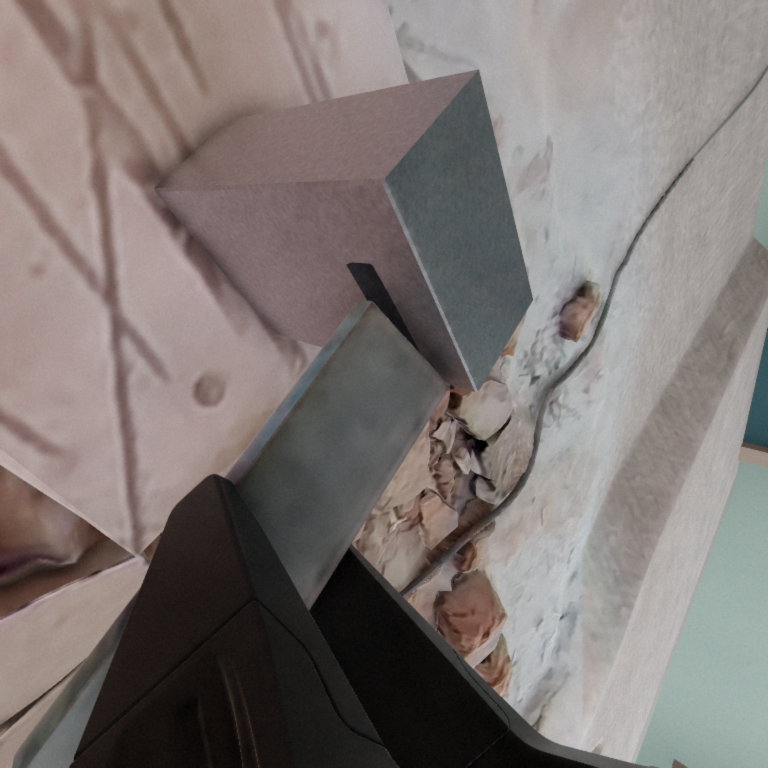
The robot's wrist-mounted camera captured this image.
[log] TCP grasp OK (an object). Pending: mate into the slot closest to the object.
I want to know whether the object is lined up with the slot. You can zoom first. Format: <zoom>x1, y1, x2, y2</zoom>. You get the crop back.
<zoom>200, 240, 600, 640</zoom>
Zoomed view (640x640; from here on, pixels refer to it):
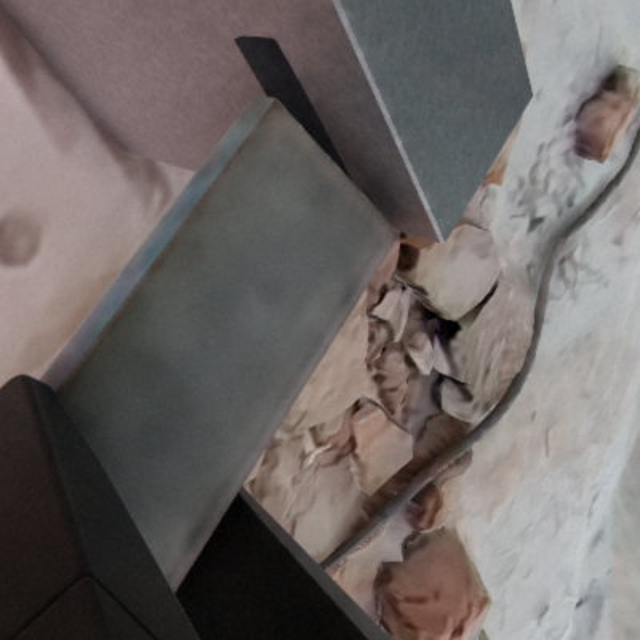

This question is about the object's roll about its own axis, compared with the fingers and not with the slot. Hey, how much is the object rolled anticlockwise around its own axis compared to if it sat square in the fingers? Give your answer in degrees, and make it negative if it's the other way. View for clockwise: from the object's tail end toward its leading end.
10

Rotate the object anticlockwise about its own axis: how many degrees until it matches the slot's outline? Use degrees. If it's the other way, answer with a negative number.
-11

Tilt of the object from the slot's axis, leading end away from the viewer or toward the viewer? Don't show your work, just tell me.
toward

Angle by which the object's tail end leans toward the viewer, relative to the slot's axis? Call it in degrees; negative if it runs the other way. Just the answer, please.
-9
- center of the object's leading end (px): [330, 167]
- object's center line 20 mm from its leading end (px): [249, 285]
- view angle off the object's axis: 73°
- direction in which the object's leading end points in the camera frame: [0.55, -0.81, 0.20]
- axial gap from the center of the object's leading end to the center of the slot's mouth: 2.8 mm
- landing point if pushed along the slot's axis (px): [341, 152]
